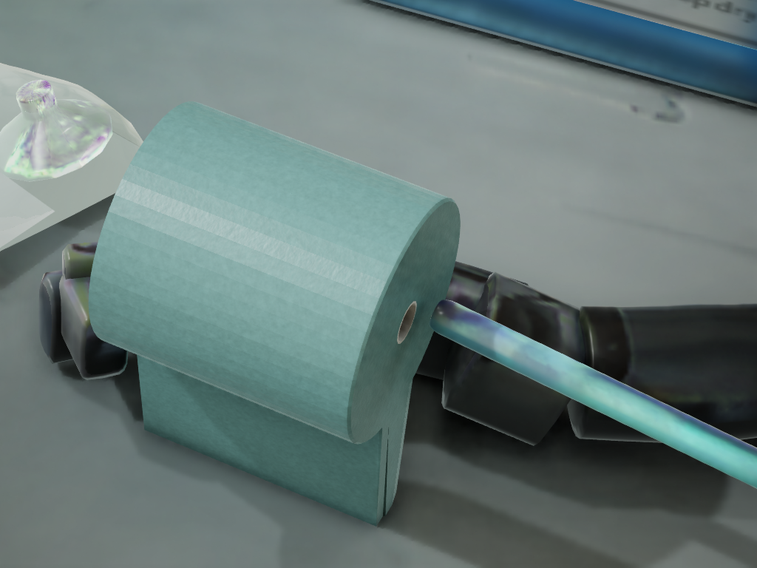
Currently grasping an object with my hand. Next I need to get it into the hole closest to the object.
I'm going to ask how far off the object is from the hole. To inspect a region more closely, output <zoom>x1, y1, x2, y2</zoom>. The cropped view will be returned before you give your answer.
<zoom>360, 180, 610, 430</zoom>
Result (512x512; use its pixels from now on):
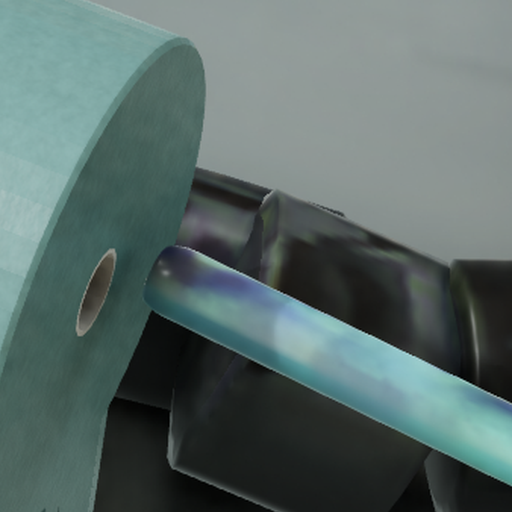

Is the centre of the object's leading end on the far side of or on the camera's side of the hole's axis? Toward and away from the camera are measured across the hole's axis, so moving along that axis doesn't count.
far side

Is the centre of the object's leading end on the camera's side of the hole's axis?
no

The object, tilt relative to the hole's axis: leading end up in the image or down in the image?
up

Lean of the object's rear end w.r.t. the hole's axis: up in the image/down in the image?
down

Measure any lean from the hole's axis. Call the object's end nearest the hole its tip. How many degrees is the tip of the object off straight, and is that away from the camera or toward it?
2°, toward the camera

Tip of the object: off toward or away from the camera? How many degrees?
Toward, 2°

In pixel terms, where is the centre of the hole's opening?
[96, 292]

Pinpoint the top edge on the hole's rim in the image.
[111, 252]

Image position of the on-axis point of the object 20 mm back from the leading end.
[336, 359]

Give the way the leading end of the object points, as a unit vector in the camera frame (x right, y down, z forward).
[-0.88, -0.43, 0.21]

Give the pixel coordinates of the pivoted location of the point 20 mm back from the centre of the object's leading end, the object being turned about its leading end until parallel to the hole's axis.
[341, 345]

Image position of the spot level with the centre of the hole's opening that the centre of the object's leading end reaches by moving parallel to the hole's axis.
[126, 260]
